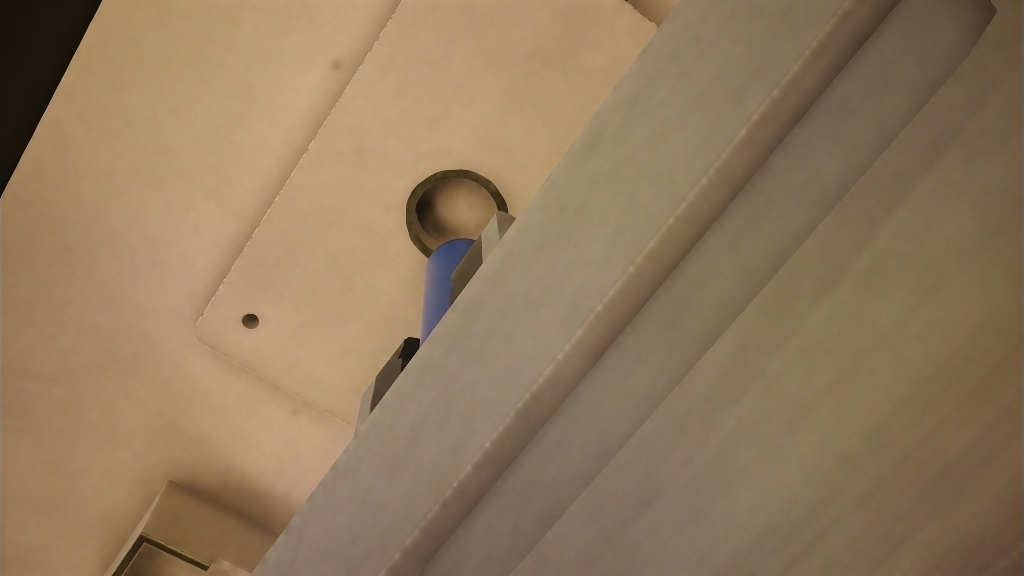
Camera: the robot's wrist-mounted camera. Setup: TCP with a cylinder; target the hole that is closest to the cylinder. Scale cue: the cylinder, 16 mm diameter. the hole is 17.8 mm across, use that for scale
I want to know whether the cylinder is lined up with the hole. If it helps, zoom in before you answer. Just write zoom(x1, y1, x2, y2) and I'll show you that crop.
zoom(330, 110, 610, 390)
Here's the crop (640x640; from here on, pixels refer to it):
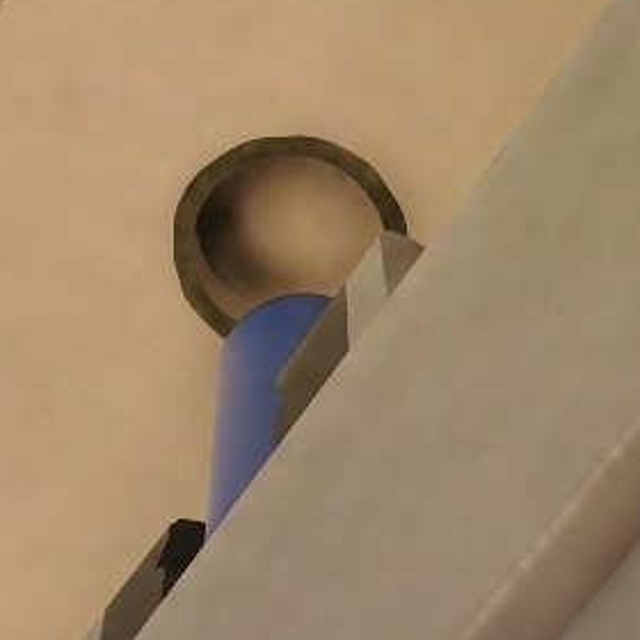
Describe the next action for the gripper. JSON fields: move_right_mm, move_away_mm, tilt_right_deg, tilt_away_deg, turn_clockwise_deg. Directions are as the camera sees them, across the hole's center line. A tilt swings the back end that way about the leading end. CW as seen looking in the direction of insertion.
{"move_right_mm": -1.6, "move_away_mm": -10.0, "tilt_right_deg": -1, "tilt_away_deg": -1, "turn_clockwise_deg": 0}
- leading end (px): [305, 372]
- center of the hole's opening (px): [288, 248]
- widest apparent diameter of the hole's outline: 195 px
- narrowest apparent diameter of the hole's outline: 182 px
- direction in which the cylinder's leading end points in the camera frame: [-0.06, -0.41, 0.91]
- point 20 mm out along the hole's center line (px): [286, 326]
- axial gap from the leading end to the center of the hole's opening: 5.6 mm
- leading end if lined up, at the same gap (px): [288, 269]
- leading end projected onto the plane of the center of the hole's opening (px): [305, 350]
